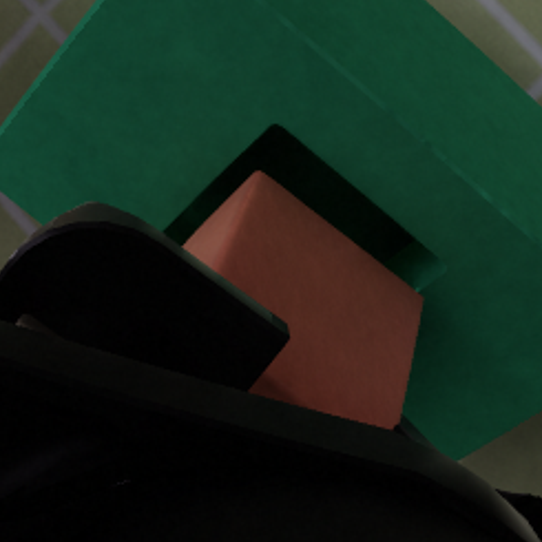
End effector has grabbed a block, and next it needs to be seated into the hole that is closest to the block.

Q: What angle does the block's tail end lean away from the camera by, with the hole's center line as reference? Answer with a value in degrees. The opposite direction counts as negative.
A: 0
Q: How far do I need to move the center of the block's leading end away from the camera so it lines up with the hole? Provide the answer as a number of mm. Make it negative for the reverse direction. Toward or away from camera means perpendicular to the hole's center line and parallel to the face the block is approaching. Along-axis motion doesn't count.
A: -6.8
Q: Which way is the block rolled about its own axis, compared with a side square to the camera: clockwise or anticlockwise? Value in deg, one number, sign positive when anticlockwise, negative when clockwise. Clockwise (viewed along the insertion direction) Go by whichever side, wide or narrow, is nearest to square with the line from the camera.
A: -22
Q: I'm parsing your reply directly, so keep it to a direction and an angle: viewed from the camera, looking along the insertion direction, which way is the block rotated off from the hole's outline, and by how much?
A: counterclockwise 2°
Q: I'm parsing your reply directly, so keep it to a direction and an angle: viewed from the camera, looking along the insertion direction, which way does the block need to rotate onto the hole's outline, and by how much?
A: clockwise 2°
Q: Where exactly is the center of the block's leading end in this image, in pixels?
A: (278,294)
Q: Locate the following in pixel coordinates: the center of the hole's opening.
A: (290,260)
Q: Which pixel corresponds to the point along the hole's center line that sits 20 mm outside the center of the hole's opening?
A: (260,341)
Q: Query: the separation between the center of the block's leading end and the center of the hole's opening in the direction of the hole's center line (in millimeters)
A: 1.1 mm
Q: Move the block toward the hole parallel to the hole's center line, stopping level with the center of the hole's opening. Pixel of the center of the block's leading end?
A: (279,290)
